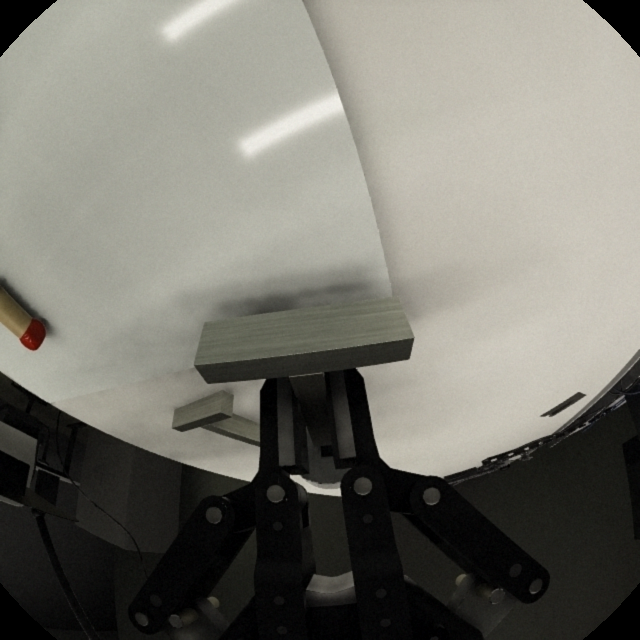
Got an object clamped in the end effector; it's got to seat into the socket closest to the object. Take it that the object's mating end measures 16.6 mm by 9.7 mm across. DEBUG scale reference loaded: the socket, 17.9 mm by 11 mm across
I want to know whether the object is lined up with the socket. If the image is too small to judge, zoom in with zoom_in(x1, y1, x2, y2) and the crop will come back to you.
zoom_in(270, 330, 430, 490)
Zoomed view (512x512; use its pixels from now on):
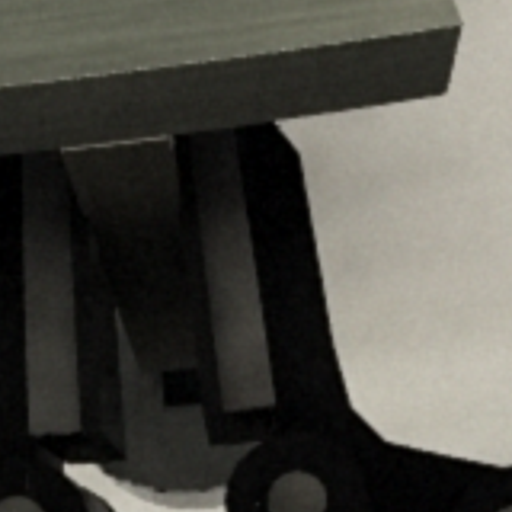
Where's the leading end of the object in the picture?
(170, 319)
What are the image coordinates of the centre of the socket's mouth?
(183, 354)
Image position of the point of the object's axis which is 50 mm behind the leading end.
(123, 129)
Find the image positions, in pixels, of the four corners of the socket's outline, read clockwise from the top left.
(147, 309), (211, 302), (220, 401), (154, 408)
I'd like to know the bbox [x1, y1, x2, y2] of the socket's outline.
[147, 302, 220, 408]
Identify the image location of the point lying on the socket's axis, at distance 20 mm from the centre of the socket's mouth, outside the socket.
(172, 319)
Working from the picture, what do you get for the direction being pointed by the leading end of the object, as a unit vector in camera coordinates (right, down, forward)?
[0.10, 0.70, 0.71]
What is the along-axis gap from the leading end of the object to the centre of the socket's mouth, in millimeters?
22.2 mm
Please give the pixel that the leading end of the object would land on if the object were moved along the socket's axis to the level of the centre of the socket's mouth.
(182, 358)
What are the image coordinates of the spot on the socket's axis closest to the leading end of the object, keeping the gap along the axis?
(171, 315)
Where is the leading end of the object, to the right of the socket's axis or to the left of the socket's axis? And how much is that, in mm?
left, 0.4 mm
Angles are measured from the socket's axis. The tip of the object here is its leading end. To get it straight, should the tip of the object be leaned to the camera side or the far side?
Lean it 4° to the far side.
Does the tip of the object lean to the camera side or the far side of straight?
It leans to the camera side, by 4°.
